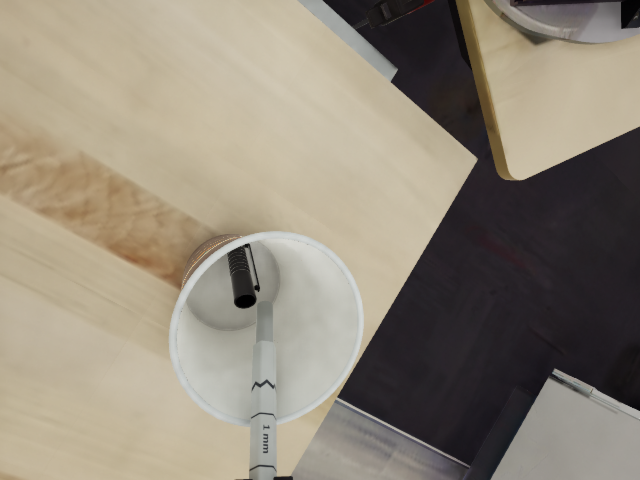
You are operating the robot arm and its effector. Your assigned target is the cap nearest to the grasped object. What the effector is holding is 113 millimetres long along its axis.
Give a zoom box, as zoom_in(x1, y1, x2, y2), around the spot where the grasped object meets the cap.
zoom_in(220, 270, 320, 370)
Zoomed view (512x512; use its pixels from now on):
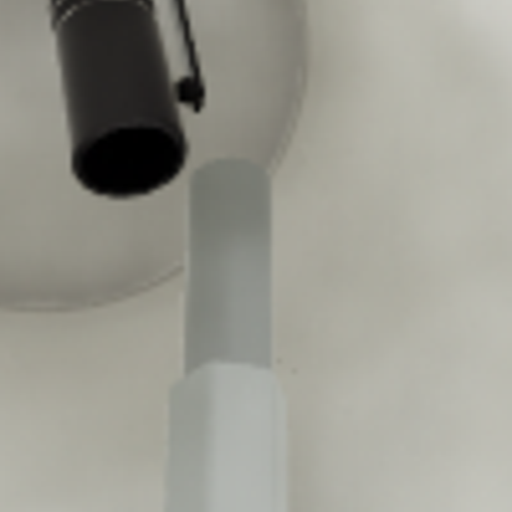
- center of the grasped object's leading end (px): [230, 186]
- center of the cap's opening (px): [130, 159]
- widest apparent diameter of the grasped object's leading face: 86 px
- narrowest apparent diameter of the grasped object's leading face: 57 px
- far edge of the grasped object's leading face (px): [235, 214]
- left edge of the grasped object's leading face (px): [187, 190]
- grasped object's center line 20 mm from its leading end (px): [228, 340]
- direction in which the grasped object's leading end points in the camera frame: [-0.08, -0.65, 0.76]
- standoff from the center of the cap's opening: 6.2 mm
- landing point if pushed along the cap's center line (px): [220, 143]

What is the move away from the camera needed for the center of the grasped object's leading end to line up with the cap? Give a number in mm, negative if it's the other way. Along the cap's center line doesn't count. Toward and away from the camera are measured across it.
-0.6

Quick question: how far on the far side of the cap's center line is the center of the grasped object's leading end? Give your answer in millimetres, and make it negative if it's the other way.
0.6

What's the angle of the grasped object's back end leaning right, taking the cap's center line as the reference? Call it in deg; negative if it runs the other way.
-10

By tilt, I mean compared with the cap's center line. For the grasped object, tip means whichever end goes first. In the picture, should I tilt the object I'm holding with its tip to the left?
Yes
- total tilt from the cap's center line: 10°
